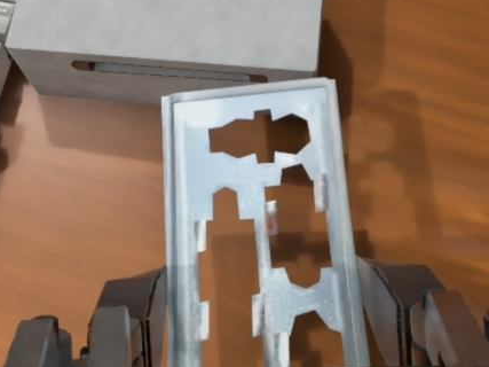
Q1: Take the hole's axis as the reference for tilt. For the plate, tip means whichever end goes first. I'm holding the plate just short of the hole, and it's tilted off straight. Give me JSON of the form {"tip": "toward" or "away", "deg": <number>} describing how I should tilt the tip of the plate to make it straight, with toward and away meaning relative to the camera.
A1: {"tip": "toward", "deg": 3}

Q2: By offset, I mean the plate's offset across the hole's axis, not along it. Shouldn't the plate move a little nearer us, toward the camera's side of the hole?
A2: No

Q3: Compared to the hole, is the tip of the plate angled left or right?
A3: Left.

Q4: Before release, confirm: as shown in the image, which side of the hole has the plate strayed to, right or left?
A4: Right
